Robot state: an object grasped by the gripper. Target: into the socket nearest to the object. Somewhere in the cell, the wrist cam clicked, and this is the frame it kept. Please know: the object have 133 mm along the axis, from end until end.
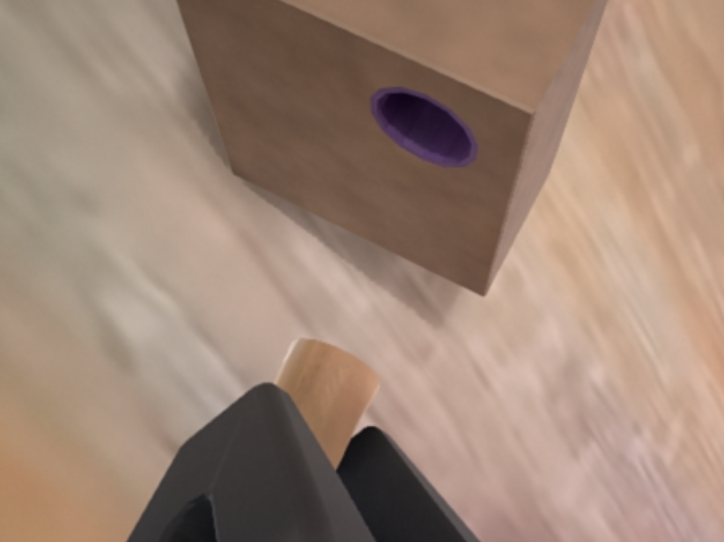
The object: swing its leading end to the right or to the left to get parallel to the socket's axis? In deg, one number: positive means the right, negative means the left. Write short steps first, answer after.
Leading end at (336, 364)
10 mm back along its center line: (298, 438)
If it were straight, that would be at (293, 437)
The difference has a component of 4.9 px to the right
At about 8.56 px/mm, that's 4.9 / 8.56 = 0.6 mm
Its rear end leans asin(0.6 / 10) = 3° that way, so its leading end points to the left
=> 3
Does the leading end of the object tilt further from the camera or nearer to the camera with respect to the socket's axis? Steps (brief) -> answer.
Leading end at (336, 364)
10 mm back along its center line: (298, 438)
If it were straight, that would be at (293, 437)
The difference has a component of 1.0 px nearer to the camera
At about 1.25 px/mm, that's 1.0 / 1.25 = 0.8 mm
Its rear end leans asin(0.8 / 10) = 5° that way, so its leading end points further from the camera
=> Further
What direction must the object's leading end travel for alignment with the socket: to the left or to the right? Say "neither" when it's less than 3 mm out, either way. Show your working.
Leading end at (336, 364), socket at (423, 128)
Gap along the axis ≈ 34.3 mm
Pushed straight in, it lands at (460, 149)
Its miss has a component of 42.9 px to the right
Scale that way ≈ 7.29 px/mm
Offset = 42.9 / 7.29 = 5.9 mm
=> Left
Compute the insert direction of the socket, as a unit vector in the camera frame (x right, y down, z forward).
[0.45, -0.79, 0.41]
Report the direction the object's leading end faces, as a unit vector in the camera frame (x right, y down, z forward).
[0.38, -0.79, 0.48]
